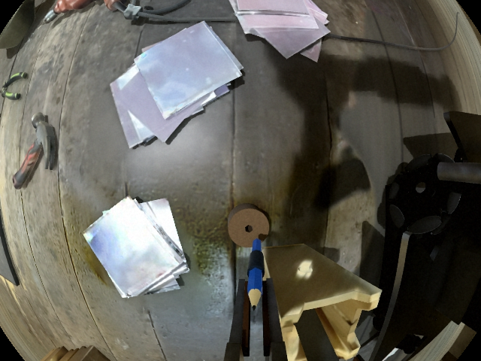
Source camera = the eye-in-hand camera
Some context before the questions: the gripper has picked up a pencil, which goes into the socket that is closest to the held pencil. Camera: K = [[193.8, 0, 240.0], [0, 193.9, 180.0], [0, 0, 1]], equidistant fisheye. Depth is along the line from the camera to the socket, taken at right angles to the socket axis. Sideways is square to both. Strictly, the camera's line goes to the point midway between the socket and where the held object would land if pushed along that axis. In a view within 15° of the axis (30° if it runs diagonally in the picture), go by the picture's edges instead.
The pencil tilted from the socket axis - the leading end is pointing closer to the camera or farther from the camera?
Farther
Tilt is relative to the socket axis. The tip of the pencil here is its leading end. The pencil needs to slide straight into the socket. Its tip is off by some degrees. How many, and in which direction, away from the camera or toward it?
10 degrees, away from the camera.
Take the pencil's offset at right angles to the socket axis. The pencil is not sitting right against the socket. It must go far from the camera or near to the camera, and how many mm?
Near to the camera, by 5.6 mm.
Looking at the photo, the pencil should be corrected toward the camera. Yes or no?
Yes
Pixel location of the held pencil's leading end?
(257, 242)
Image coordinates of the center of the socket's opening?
(248, 228)
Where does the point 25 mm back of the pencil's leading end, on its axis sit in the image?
(256, 249)
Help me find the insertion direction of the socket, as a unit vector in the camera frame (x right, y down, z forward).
[-0.07, -0.07, 0.99]
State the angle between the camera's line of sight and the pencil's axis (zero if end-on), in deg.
15
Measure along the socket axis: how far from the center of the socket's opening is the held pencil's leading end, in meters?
Hard to tell from this far: roughly 0.0270 to 0.0530 m. A closer look would help.
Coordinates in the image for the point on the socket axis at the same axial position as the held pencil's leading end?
(252, 239)
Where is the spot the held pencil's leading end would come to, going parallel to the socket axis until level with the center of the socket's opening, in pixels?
(252, 231)
